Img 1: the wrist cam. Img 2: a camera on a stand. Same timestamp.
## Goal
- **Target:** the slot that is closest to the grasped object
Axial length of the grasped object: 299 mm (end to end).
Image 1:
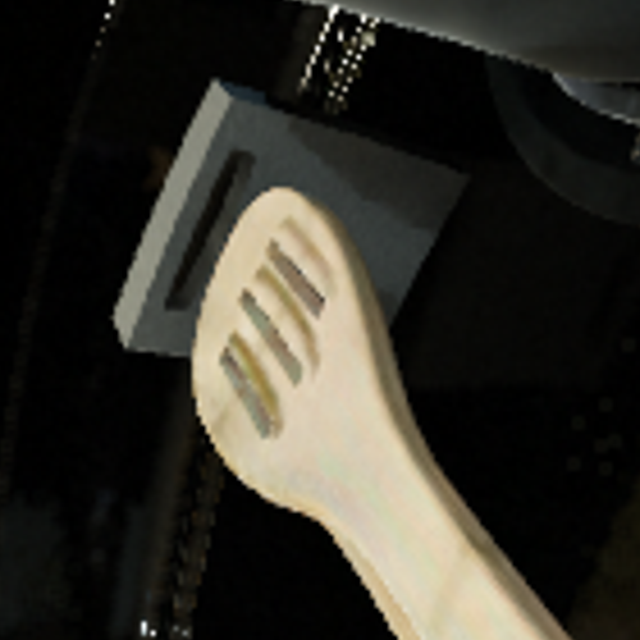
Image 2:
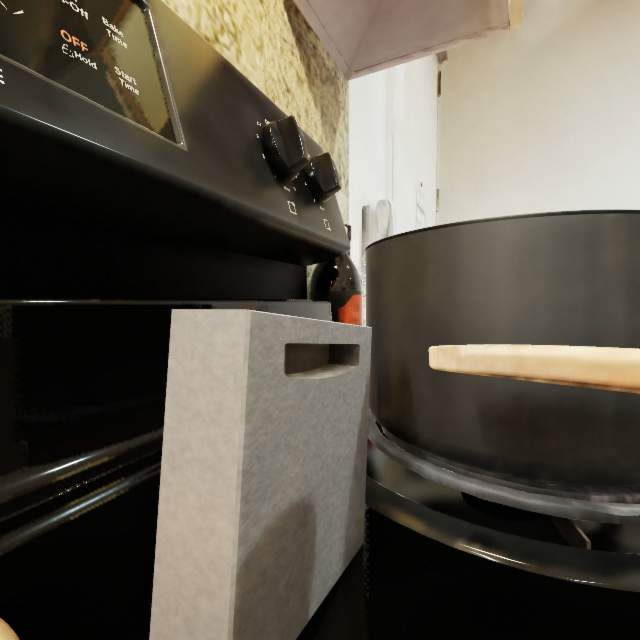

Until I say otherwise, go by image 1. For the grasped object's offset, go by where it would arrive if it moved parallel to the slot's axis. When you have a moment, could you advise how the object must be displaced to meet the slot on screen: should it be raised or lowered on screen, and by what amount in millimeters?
Lowered, 3.4 mm
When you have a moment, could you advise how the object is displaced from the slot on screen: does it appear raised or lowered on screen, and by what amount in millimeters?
Raised, 3.4 mm
